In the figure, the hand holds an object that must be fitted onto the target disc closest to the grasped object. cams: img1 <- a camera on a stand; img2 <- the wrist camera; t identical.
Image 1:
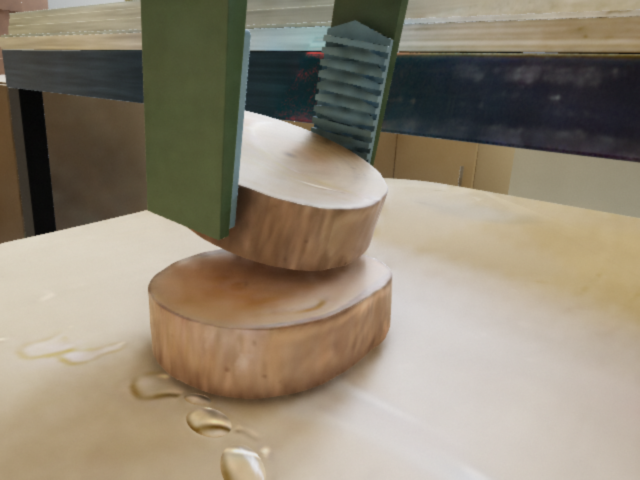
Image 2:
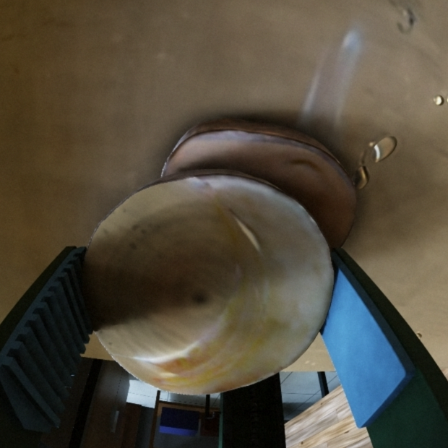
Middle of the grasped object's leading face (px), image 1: [264, 205]
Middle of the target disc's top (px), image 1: [278, 276]
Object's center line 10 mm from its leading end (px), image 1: [273, 177]
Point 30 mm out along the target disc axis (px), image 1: [281, 170]
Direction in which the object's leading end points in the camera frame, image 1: [-0.32, 0.85, 0.42]
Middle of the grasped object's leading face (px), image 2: [208, 278]
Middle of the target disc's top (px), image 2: [262, 212]
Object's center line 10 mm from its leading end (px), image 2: [206, 292]
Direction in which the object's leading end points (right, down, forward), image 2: [0.03, -0.42, 0.91]
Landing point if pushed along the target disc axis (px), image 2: [209, 252]
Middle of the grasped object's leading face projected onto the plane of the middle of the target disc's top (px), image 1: [263, 249]
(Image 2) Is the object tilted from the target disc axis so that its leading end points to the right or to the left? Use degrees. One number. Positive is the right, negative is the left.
-2
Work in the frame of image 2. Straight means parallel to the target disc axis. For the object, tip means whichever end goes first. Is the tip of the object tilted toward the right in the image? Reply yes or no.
no
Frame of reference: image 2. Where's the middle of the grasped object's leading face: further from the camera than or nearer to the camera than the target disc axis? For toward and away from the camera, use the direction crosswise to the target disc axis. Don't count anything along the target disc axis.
Further
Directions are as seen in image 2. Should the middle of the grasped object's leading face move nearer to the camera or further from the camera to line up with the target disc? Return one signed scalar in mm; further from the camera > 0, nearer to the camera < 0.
-16
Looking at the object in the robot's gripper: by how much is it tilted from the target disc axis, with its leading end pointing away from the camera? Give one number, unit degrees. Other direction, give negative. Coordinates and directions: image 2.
18
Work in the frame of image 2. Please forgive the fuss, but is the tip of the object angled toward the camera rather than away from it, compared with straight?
No
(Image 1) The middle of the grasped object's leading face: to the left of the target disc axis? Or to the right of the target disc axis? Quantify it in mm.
5 mm left
